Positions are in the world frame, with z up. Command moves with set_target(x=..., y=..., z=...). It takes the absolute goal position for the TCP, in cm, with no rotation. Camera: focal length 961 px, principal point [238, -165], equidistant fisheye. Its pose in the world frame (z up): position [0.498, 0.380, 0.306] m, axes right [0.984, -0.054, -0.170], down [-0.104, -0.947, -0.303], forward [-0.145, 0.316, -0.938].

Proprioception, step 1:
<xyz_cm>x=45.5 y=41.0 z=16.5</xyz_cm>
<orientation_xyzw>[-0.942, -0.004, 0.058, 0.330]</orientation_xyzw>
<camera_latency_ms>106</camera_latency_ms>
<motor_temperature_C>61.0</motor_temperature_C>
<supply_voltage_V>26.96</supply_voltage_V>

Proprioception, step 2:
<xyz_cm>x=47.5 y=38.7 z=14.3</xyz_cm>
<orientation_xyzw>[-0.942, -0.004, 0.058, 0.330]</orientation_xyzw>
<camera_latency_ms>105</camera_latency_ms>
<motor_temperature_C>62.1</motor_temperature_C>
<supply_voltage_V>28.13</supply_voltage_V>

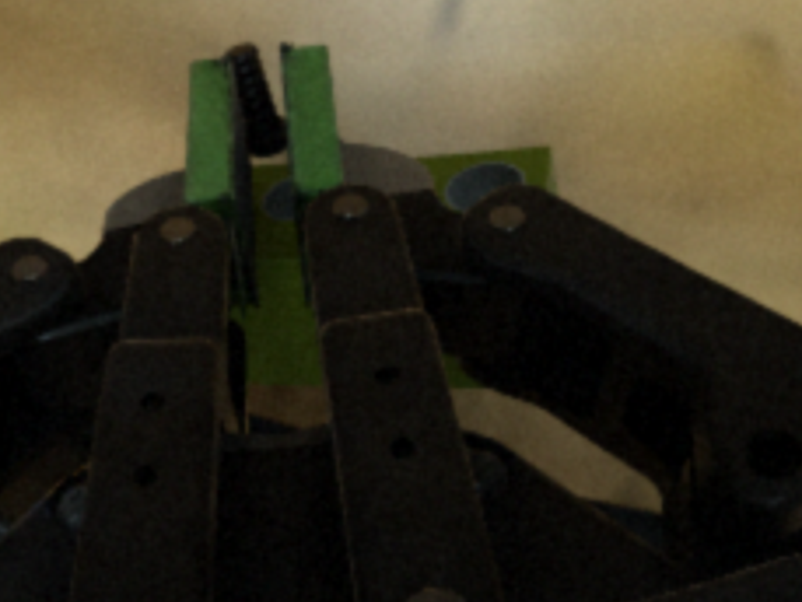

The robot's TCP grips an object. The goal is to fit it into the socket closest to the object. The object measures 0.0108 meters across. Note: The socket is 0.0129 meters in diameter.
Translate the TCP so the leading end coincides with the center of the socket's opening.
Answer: set_target(x=47.9, y=37.8, z=13.7)
